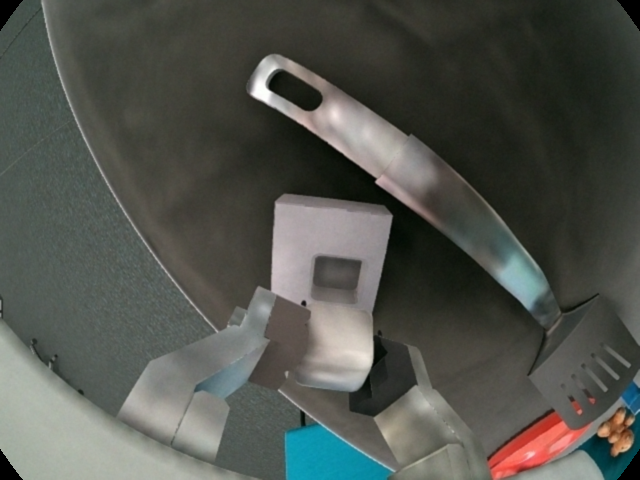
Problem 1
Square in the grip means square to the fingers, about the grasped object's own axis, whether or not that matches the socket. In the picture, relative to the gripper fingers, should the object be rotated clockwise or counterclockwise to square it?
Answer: It should be rotated clockwise.

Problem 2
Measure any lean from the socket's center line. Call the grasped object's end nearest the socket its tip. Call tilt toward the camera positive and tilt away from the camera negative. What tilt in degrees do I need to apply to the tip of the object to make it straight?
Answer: -15°

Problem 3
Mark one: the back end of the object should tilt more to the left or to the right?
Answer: right

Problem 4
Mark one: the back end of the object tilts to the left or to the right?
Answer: left

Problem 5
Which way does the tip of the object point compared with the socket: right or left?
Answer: Right
